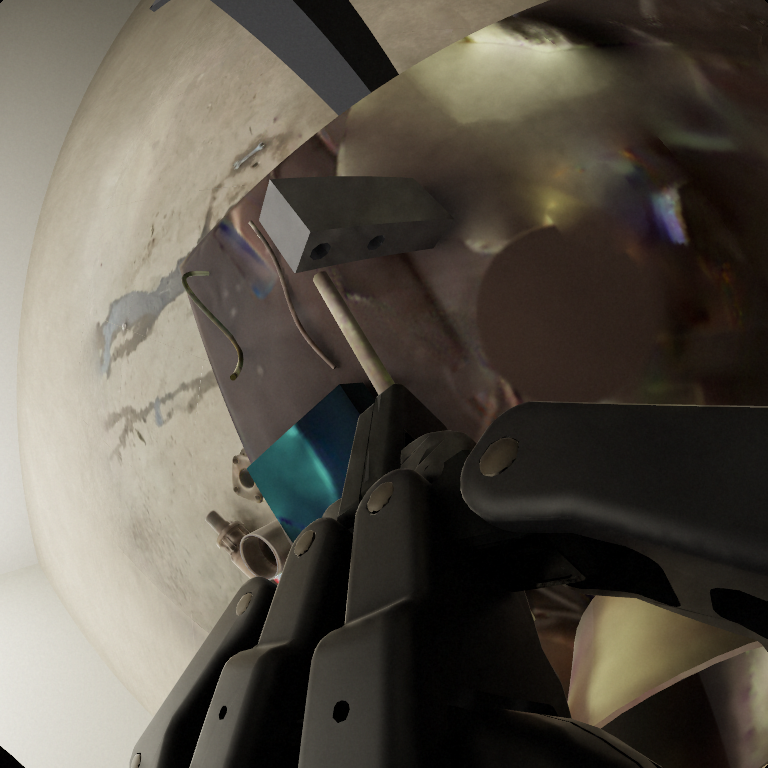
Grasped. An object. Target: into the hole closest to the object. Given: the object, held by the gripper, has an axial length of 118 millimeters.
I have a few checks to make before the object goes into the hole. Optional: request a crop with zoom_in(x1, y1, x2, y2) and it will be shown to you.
zoom_in(270, 220, 400, 350)
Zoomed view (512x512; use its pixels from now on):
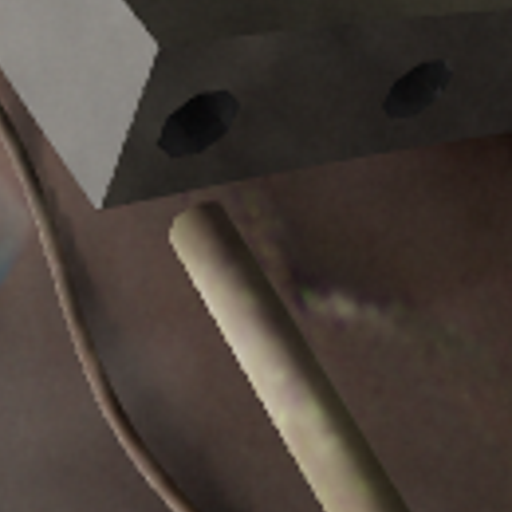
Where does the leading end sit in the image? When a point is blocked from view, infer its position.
(199, 225)
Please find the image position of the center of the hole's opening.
(198, 124)
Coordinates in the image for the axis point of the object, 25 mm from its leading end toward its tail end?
(327, 442)
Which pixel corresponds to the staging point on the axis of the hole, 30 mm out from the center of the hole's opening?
(397, 392)
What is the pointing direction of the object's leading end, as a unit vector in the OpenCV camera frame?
[-0.47, -0.80, 0.38]
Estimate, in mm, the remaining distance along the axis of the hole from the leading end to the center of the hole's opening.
5 mm
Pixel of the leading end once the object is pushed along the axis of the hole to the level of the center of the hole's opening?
(168, 182)
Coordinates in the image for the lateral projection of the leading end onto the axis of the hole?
(231, 167)
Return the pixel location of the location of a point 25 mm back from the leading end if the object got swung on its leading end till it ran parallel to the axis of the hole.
(360, 451)
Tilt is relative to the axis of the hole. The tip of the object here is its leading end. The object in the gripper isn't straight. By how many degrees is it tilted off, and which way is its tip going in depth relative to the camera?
10°, tip away from the camera
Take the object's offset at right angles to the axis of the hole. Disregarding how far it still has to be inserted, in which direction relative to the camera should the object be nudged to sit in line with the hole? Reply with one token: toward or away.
toward
